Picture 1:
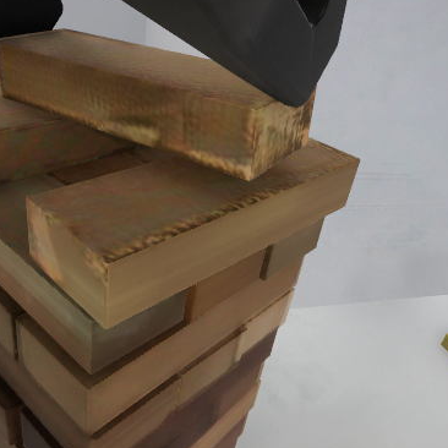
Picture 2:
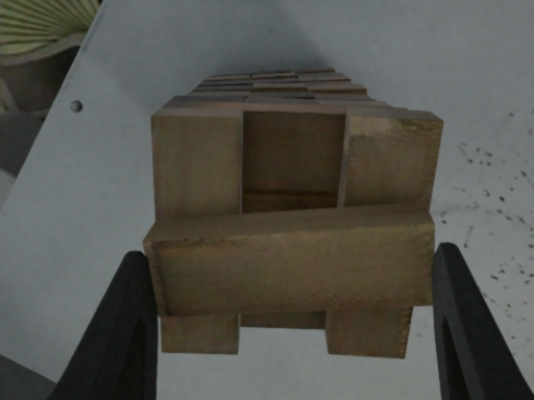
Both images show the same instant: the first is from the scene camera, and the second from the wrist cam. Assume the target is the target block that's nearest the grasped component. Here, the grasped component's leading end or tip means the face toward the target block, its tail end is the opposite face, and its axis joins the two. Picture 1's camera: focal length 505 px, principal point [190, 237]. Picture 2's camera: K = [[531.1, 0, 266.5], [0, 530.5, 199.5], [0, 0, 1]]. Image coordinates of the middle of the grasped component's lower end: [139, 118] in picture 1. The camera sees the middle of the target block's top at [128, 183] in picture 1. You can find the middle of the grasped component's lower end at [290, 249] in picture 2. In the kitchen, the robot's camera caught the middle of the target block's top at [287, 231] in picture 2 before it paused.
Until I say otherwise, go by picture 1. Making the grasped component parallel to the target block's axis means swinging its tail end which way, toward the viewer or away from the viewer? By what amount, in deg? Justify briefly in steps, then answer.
If it were straight, the grasped component would be seen about 69° from end-on
It's seen about 71° from end-on
Its tail end leans 71 - 69 = 2° away from the viewer, so its leading end points toward the viewer
Answer: Toward, 2°
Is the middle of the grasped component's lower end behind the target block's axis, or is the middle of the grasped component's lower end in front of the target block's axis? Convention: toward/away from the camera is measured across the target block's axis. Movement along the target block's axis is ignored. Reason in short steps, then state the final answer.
Picture 1: leading end at [139, 118], target block at [128, 183]
Picture 2: leading end at [290, 249], target block at [287, 231]
Let g be the gap along the axis, d the offset away from picture 1's camera, and s the offset to the right in picture 1
s ≈ 1.2 mm
In picture 1 it looks 14.2 mm out along the axis: 0.88 g + 0.47 d = 14.2
In picture 2 it looks 4.8 mm out along the axis: 0.4 g - 0.68 d - 0.61 s = 4.8
Solving: g = 15.6 mm, d = 1.0 mm
Answer: Behind
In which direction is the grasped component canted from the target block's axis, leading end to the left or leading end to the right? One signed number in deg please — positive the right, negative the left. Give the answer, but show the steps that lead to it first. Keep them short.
Leading end at [139, 118]
10 mm back along its center line: [138, 71]
If it were straight, that would be at [142, 72]
The difference has a component of 4.4 px to the left
At about 4.9 px/mm, that's 4.4 / 4.9 = 0.9 mm
Its tail end leans asin(0.9 / 10) = 5° that way, so its leading end points to the right
Answer: 5
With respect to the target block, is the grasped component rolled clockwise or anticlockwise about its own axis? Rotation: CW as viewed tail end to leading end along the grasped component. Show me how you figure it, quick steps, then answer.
Across its leading end, its midline runs from [34, 86] to [281, 162]
Matched to the target block, that would run from [50, 83] to [267, 169]
So it's rolled about 8° anticlockwise
Answer: Anticlockwise
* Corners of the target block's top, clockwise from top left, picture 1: [52, 171], [128, 151], [204, 195], [128, 225]
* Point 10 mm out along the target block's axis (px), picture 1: [131, 143]
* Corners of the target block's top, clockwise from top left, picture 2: [241, 193], [337, 195], [331, 267], [240, 264]
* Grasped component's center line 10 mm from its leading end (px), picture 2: [288, 268]
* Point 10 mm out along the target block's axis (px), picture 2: [288, 245]
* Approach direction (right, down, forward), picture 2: [0.01, -0.34, 0.94]
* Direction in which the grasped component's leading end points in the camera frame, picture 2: [0.09, -0.38, 0.92]
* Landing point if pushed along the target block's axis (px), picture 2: [288, 226]
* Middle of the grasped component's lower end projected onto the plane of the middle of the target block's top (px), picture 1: [134, 182]
